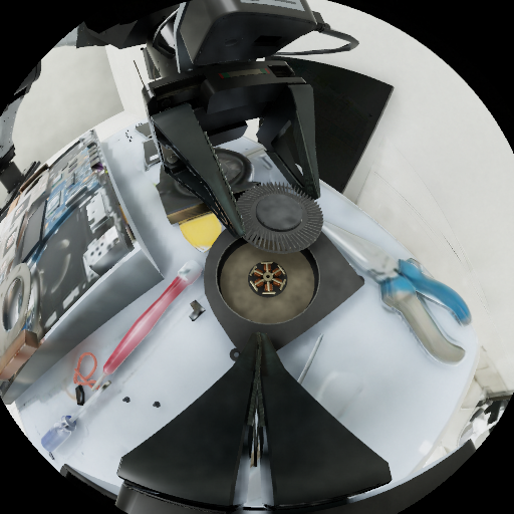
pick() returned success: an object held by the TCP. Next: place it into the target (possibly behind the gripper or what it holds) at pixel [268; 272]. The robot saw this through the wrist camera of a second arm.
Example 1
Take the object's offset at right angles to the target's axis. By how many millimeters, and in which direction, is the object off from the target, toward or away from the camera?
39.7 mm away from the camera
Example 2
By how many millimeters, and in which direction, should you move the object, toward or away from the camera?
39.7 mm toward the camera
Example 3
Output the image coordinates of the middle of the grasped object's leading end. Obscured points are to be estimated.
(278, 215)
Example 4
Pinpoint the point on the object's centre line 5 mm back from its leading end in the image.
(279, 210)
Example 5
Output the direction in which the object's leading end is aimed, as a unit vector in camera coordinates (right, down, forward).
[-0.01, 0.49, 0.87]
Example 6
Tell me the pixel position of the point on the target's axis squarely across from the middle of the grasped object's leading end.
(268, 267)
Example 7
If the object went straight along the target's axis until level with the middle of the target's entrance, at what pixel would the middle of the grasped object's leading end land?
(278, 220)
